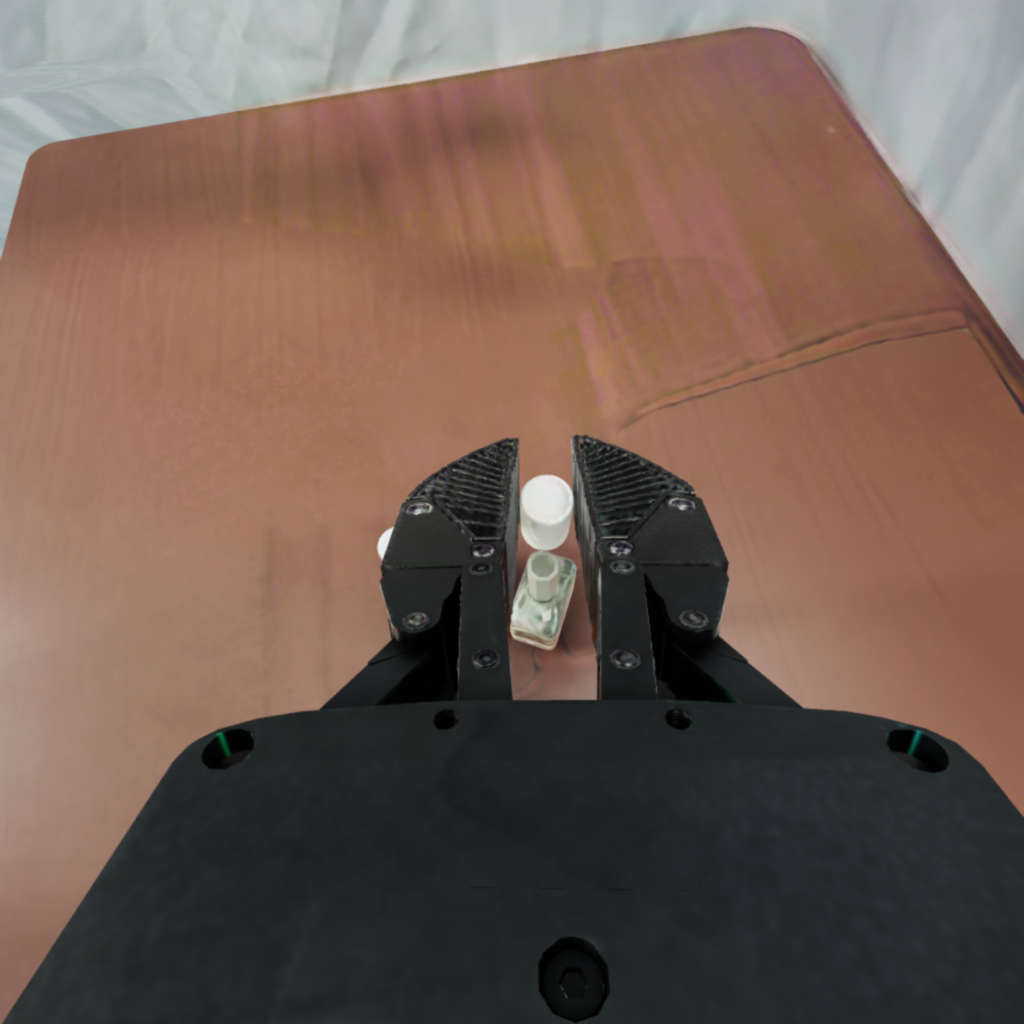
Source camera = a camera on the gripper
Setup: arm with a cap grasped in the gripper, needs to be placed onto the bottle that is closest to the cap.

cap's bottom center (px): [544, 527]
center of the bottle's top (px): [542, 565]
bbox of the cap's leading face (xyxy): [521, 504, 568, 550]
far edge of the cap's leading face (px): [545, 504]
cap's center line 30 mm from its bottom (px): [546, 498]
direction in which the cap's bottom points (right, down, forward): [0.04, 0.30, 0.95]
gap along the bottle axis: 23.4 mm
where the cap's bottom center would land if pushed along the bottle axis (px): [544, 551]
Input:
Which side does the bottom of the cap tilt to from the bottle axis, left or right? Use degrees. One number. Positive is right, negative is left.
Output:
-1
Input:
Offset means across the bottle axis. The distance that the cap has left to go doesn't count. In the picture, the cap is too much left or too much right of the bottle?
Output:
Too much right
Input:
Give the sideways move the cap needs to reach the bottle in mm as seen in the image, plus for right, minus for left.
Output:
-0.6 mm
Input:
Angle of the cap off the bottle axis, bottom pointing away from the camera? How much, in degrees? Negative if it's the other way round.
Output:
7
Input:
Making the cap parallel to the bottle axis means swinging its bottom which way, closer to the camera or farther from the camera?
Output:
closer
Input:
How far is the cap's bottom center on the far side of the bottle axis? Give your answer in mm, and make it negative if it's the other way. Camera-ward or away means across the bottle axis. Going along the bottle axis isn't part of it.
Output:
5.6
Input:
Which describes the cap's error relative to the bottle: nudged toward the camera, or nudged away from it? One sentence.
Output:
It's nudged away from the camera.
